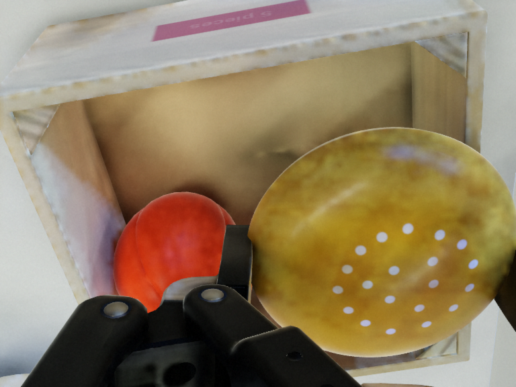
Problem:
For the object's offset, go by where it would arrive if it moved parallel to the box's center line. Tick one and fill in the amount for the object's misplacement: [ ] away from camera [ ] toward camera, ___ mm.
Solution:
Toward camera, 11.6 mm

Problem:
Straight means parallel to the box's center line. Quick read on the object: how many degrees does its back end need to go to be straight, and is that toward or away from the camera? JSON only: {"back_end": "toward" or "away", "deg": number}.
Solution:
{"back_end": "away", "deg": 1.6}

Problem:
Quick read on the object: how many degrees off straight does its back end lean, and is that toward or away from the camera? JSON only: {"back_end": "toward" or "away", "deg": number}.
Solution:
{"back_end": "toward", "deg": 1.6}

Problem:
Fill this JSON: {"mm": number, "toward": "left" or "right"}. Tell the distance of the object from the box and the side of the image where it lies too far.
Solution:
{"mm": 31.4, "toward": "right"}

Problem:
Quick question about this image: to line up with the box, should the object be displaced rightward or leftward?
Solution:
It should be displaced leftward.
